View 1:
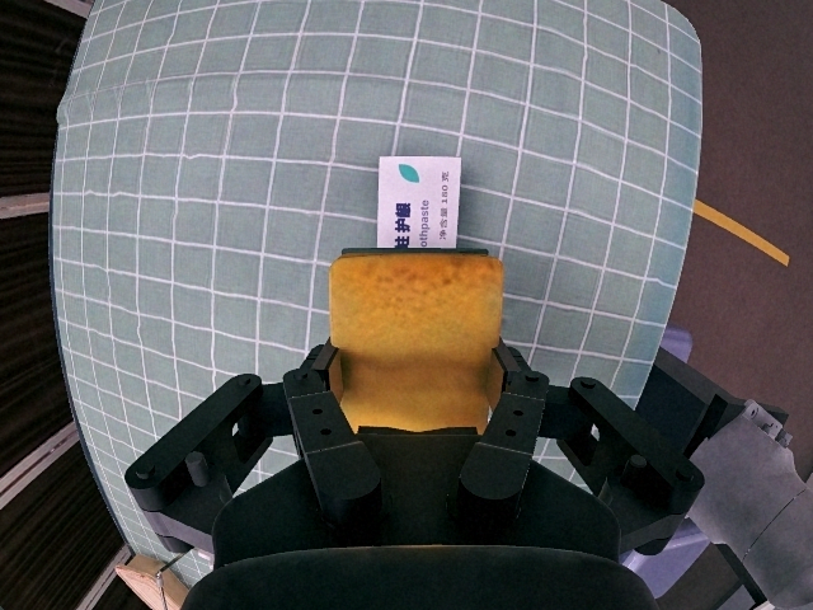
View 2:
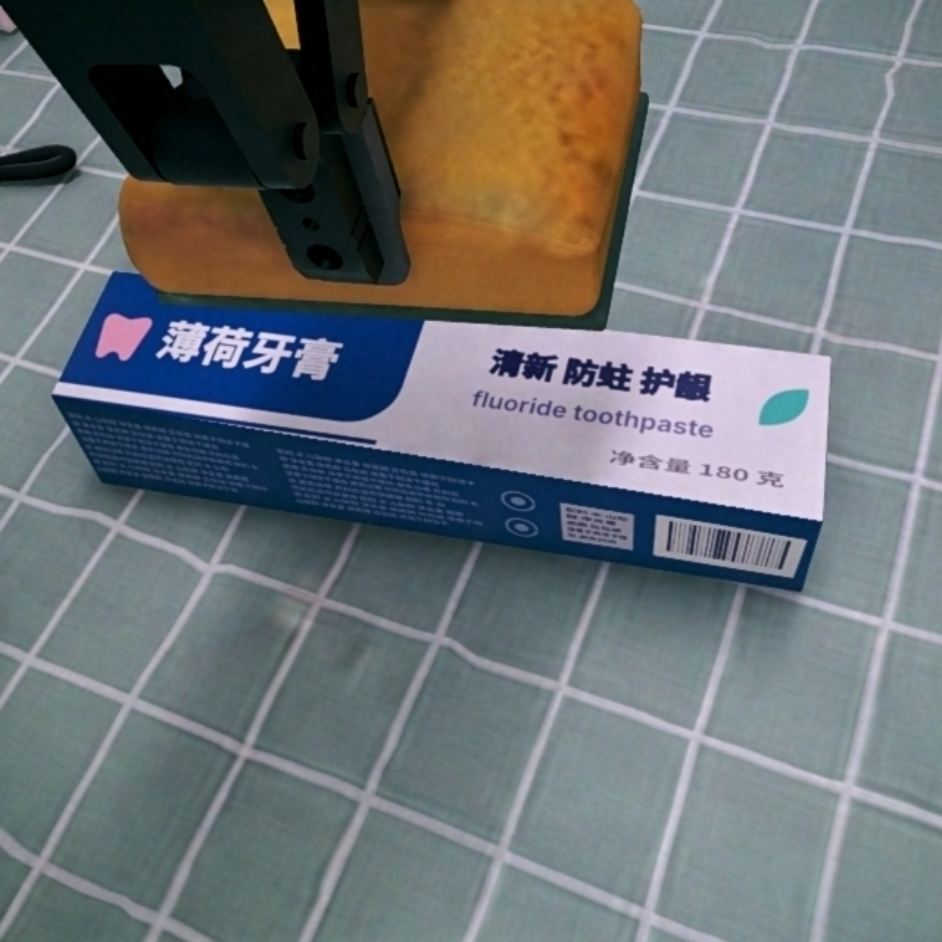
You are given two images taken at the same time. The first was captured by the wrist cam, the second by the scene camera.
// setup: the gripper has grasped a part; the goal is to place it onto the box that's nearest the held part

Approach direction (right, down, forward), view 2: [0.13, 0.51, 0.85]

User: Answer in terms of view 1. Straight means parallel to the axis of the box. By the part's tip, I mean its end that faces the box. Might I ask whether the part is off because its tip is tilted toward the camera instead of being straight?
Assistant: Yes

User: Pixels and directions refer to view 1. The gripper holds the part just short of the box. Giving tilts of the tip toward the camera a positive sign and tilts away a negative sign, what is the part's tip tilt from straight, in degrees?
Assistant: +2.6°
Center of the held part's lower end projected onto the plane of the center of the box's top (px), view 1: [414, 310]
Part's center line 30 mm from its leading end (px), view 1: [414, 378]
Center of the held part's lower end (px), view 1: [414, 348]
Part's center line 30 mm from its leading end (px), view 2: [372, 90]
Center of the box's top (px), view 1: [413, 325]
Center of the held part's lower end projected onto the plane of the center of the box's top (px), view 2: [452, 383]

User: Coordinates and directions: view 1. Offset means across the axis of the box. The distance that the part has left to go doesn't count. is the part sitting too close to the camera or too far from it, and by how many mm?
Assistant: too close to the camera, 11 mm

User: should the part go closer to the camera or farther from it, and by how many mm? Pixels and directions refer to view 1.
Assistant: farther from the camera, 11 mm
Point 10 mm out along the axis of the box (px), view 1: [413, 329]
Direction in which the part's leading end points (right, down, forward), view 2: [0.18, 0.51, 0.84]
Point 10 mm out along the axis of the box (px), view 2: [411, 356]
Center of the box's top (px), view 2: [417, 378]
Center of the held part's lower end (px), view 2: [407, 204]
